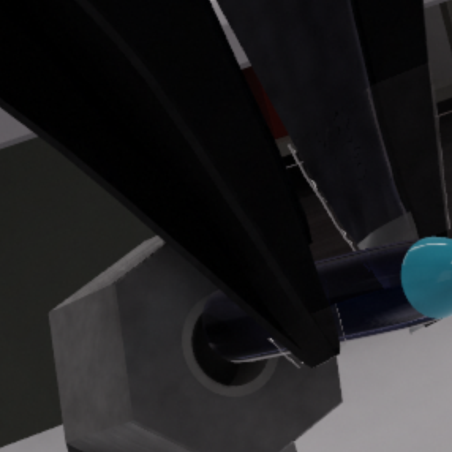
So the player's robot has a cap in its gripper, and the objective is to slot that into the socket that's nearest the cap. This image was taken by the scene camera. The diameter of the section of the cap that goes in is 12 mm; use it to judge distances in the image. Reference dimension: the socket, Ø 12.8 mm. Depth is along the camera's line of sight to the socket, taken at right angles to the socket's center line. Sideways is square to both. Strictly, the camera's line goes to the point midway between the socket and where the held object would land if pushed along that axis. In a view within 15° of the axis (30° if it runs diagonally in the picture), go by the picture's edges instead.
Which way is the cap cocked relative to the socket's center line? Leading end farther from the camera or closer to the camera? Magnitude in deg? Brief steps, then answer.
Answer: Leading end at (237, 322)
50 mm back along its center line: (410, 283)
If it were straight, that would be at (395, 263)
The difference has a component of 7.6 px farther from the camera
At about 6.58 px/mm, that's 7.6 / 6.58 = 1.2 mm
Its tail end leans asin(1.2 / 50) = 1° that way, so its leading end points closer to the camera
=> Closer, 1 degree
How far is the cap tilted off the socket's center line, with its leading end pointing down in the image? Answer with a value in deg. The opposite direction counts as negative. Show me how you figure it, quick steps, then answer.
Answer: Leading end at (237, 322)
50 mm back along its center line: (410, 283)
If it were straight, that would be at (395, 263)
The difference has a component of 24.1 px down in the image
At about 7.62 px/mm, that's 24.1 / 7.62 = 3.2 mm
Its tail end leans asin(3.2 / 50) = 4° that way, so its leading end points up in the image
=> -4
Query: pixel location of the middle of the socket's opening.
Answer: (231, 343)
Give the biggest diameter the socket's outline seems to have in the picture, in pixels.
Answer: 86 px
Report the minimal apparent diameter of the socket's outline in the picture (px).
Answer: 76 px
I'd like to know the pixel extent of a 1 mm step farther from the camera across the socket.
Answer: 6.0
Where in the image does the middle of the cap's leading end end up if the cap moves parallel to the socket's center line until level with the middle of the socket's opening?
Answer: (226, 327)
